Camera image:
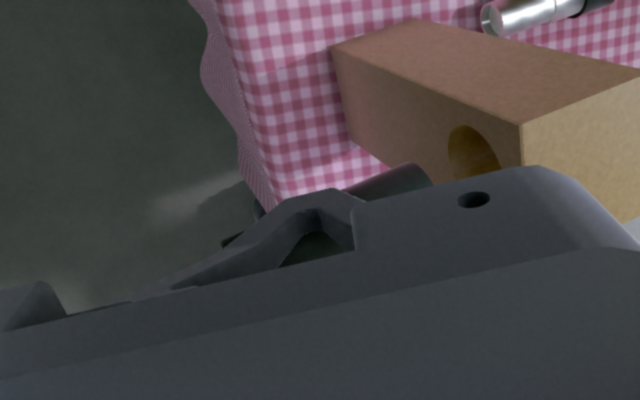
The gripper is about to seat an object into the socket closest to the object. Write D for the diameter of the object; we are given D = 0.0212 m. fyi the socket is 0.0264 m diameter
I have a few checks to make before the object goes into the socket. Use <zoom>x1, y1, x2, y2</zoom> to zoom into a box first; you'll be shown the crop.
<zoom>280, 10, 630, 360</zoom>
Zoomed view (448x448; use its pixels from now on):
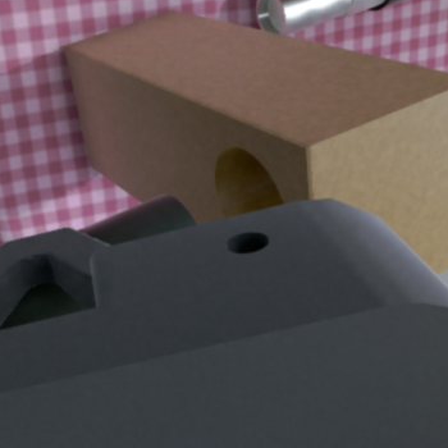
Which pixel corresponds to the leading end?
(181, 241)
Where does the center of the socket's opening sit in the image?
(249, 204)
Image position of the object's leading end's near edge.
(201, 233)
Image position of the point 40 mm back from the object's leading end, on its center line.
(5, 319)
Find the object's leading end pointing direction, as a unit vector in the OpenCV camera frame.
[0.90, -0.38, 0.23]
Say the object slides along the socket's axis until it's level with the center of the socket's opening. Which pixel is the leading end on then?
(259, 209)
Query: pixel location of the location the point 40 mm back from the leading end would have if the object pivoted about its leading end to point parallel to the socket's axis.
(4, 316)
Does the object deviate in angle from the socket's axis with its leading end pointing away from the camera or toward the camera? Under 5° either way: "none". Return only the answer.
none
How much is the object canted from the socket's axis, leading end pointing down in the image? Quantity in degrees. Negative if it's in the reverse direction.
-1
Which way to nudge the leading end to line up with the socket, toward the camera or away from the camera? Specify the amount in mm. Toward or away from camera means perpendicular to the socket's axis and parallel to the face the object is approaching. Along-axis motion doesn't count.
Away, 3.1 mm
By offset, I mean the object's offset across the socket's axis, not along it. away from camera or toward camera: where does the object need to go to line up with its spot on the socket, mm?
away from camera, 3.1 mm
